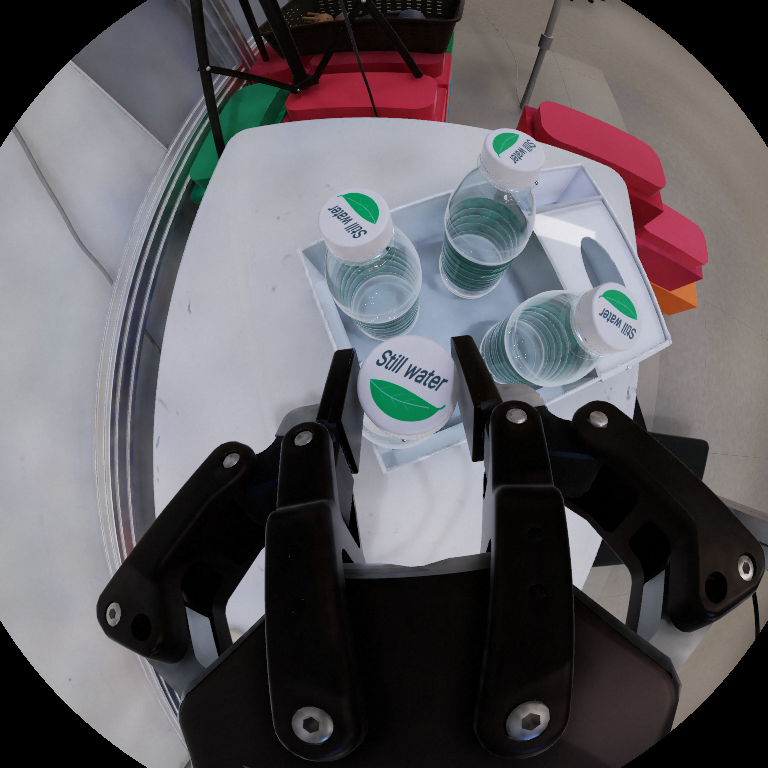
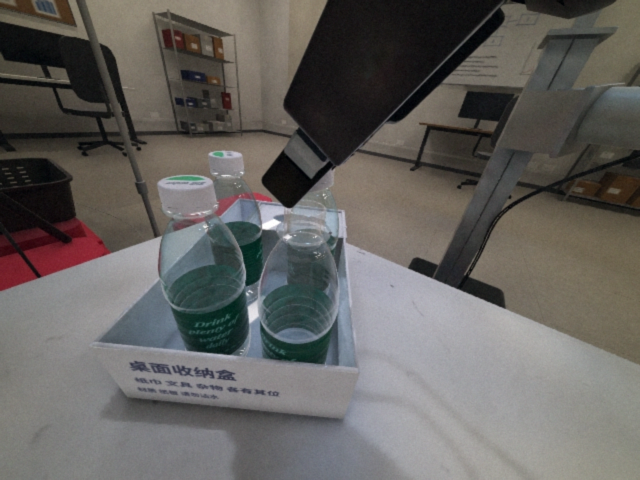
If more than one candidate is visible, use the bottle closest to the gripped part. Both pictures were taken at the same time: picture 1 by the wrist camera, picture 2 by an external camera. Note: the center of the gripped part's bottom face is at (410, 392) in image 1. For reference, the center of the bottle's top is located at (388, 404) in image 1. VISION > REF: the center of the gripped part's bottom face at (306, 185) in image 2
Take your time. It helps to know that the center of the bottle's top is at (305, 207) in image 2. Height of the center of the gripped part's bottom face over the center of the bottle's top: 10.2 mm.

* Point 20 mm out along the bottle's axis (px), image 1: (383, 408)
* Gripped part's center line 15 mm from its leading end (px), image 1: (407, 382)
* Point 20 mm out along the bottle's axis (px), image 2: (308, 173)
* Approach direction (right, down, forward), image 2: [-0.10, 0.85, 0.52]
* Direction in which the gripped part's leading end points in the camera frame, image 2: [0.11, 0.88, 0.47]
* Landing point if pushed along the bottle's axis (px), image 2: (305, 201)
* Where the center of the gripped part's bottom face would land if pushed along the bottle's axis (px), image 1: (410, 392)
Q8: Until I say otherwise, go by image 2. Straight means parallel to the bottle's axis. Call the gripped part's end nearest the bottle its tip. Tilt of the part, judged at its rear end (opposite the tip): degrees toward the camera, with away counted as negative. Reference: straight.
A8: -3°
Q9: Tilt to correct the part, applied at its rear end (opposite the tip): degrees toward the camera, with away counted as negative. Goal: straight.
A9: 3°
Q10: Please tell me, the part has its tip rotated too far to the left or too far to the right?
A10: Too far to the right.
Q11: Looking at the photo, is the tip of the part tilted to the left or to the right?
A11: To the right.
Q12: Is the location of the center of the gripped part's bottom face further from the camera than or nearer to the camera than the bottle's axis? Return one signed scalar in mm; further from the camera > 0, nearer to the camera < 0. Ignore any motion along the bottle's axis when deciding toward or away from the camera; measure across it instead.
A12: 9.6
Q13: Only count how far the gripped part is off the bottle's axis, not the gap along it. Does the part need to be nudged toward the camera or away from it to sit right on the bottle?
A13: Toward it
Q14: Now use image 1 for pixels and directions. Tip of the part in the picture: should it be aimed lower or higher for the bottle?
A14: higher
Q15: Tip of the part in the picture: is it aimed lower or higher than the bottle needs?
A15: lower
